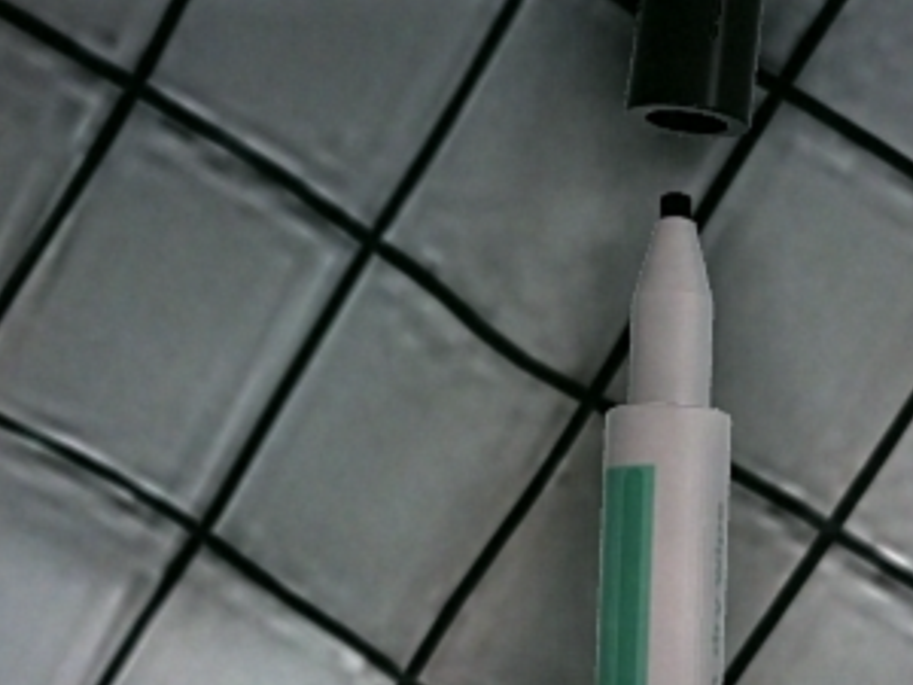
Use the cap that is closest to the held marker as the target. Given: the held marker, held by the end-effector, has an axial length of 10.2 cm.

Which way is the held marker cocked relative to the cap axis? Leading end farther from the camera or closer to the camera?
farther
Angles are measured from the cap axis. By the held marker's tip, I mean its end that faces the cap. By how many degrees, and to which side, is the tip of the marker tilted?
4.9° to the left
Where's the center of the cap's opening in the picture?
(686, 122)
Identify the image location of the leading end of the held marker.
(676, 198)
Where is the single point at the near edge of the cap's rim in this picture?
(688, 112)
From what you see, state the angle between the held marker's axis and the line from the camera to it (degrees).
69.5
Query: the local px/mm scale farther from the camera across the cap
1.9
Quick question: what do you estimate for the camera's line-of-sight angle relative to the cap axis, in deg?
77.0
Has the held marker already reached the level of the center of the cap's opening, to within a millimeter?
no
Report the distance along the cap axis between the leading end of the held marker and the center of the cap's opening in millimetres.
9.6 mm
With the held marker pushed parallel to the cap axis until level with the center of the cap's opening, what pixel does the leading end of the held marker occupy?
(686, 118)
